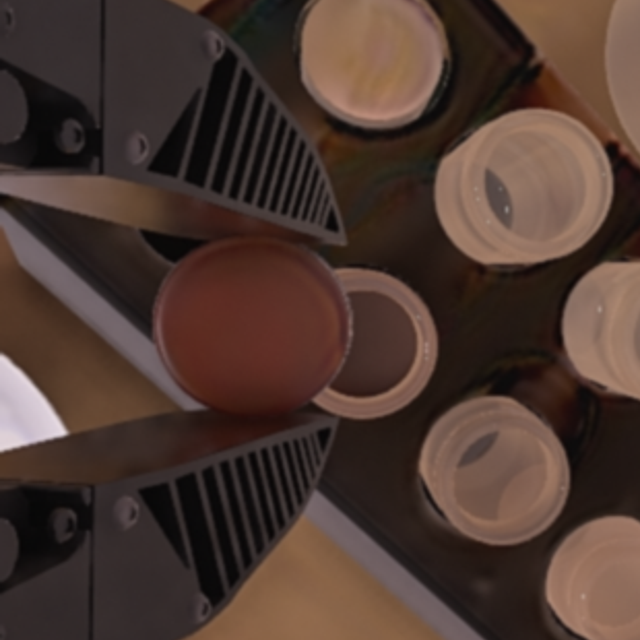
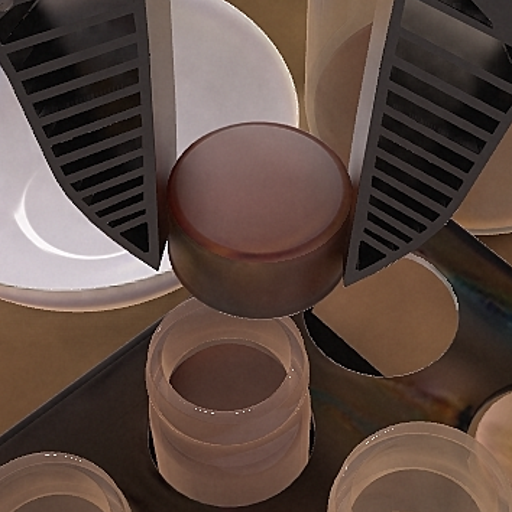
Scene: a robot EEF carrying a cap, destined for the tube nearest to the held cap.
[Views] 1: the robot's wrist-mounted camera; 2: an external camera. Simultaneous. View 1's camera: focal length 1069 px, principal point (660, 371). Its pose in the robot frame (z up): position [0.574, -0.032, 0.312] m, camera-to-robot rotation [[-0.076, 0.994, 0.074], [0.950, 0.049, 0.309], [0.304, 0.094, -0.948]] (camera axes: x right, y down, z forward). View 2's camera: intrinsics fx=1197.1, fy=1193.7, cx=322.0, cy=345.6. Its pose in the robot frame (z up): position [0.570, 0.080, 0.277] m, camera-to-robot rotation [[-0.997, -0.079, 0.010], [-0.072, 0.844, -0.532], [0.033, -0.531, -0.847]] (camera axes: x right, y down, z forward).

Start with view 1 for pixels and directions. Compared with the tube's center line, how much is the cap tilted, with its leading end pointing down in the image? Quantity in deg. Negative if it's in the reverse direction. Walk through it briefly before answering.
Leading end at (259, 323)
10 mm back along its center line: (255, 325)
If it were straight, that would be at (256, 326)
The difference has a component of 1.0 px up in the image
At about 6.09 px/mm, that's 1.0 / 6.09 = 0.2 mm
Its back end leans asin(0.2 / 10) = 1° that way, so its leading end points down in the image
=> 1
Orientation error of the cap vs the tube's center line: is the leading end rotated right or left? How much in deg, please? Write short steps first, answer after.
Leading end at (259, 323)
10 mm back along its center line: (255, 325)
If it were straight, that would be at (256, 326)
The difference has a component of 0.7 px left
At about 6.5 px/mm, that's 0.7 / 6.5 = 0.1 mm
Its back end leans asin(0.1 / 10) = 1° that way, so its leading end points right
=> 1° right
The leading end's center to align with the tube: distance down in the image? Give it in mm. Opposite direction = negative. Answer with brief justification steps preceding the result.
Leading end at (259, 323), tube at (364, 348)
Gap along the axis ≈ 6.0 mm
Pushed straight on, it lands at (261, 321)
Its miss has a component of 28.6 px up in the image
Scale that way ≈ 5.52 px/mm
Offset = 28.6 / 5.52 = 5.2 mm
=> 5.2
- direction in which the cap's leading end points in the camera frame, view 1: [-0.29, -0.08, 0.95]
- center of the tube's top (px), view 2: (226, 352)
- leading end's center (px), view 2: (259, 245)
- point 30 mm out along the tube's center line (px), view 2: (219, 242)
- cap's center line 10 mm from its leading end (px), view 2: (260, 207)
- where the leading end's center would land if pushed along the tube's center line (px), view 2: (260, 266)
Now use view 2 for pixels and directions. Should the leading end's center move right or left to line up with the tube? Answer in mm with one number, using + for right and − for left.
-6.2
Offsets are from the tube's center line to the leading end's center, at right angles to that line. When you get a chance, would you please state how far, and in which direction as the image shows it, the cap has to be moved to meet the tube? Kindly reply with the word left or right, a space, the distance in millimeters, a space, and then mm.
left 6.2 mm
